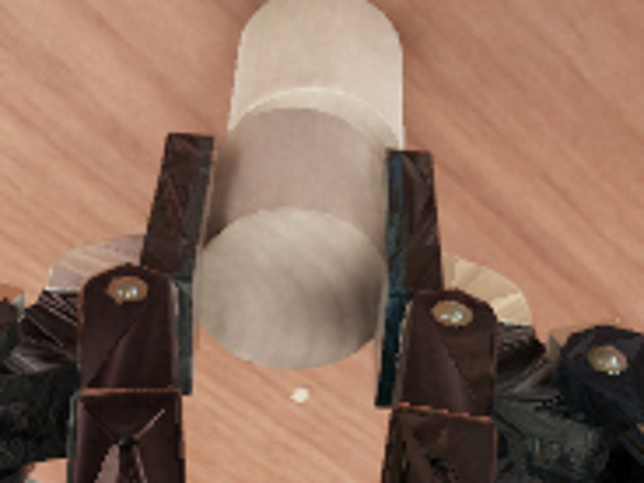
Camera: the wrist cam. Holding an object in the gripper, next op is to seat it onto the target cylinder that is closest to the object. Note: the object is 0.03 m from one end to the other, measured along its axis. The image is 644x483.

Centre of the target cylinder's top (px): (314, 161)
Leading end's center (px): (295, 184)
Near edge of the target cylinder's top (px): (319, 89)
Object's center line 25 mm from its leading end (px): (290, 274)
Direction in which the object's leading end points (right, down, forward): [0.01, -0.53, 0.85]
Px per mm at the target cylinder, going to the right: 6.2
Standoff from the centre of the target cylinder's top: 3 mm
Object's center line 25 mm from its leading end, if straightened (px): (287, 296)
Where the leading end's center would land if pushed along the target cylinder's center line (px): (296, 172)
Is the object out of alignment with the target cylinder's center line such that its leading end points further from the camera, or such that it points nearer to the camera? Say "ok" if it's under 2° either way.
Further
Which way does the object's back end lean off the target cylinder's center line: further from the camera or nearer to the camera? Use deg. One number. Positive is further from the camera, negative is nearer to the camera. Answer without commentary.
-9.5
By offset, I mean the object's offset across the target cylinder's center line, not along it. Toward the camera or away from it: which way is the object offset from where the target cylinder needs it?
Away
